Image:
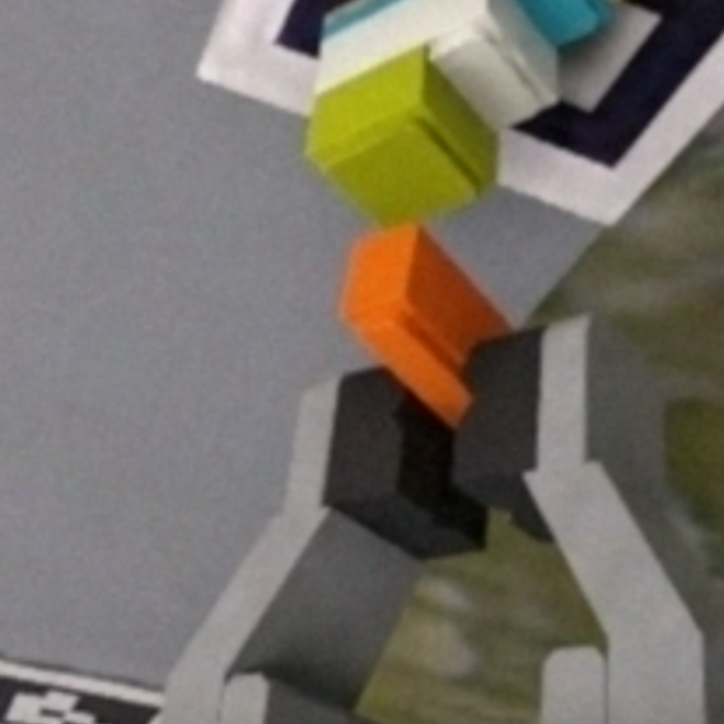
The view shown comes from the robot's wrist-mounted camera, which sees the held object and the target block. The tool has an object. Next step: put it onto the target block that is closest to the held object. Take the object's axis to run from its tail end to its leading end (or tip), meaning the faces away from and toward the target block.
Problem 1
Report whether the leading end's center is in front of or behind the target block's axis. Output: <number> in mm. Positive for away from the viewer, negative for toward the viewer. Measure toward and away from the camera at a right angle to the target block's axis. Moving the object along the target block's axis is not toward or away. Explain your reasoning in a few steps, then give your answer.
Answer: Leading end at (466,315), target block at (401,183)
Gap along the axis ≈ 12.4 mm
Pushed straight on, it lands at (470,230)
Its miss has a component of 43.2 px away from the viewer
Scale that way ≈ 5.84 px/mm
Offset = 43.2 / 5.84 = 7.4 mm
Answer: 7.4
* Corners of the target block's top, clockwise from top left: (314,168), (417,121), (487,197), (387,238)
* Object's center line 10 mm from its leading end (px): (455,392)
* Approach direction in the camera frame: [0.06, -0.79, 0.61]
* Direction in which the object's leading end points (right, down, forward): [0.15, -0.80, 0.59]
